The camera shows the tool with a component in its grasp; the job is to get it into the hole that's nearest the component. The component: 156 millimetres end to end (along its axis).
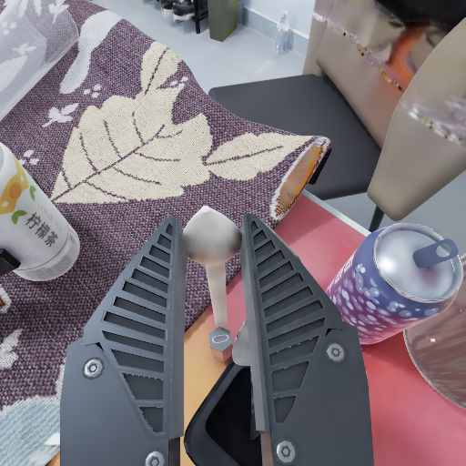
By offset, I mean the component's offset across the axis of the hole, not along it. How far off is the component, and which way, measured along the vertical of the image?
9.4 mm toward the top
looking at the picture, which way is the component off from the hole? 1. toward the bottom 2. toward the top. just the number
2
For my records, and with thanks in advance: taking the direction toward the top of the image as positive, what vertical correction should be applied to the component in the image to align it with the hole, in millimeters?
-9.4 mm
